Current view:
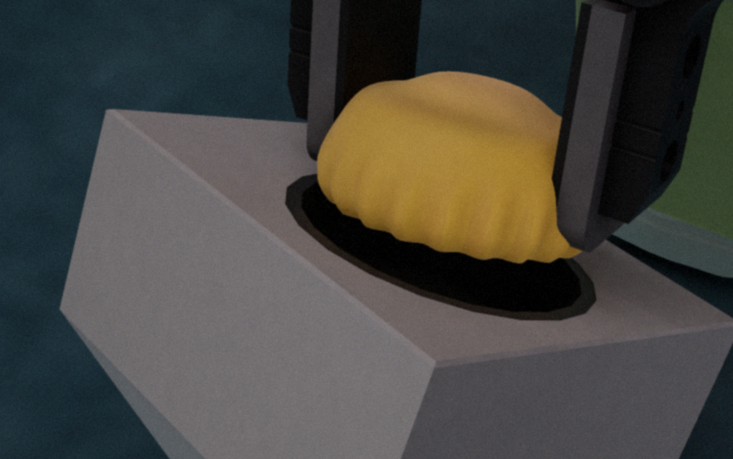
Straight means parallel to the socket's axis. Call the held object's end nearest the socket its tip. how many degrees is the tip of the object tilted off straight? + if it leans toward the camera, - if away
+3°

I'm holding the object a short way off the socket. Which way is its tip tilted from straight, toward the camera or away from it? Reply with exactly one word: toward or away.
toward

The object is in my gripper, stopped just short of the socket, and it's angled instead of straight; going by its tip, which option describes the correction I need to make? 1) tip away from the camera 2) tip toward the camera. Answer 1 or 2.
1

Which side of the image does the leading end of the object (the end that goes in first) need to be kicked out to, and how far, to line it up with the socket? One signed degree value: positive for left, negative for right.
7°

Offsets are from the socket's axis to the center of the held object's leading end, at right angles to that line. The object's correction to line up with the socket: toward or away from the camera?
Toward

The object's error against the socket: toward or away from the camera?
Away

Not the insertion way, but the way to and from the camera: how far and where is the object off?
2.0 mm too far from the camera
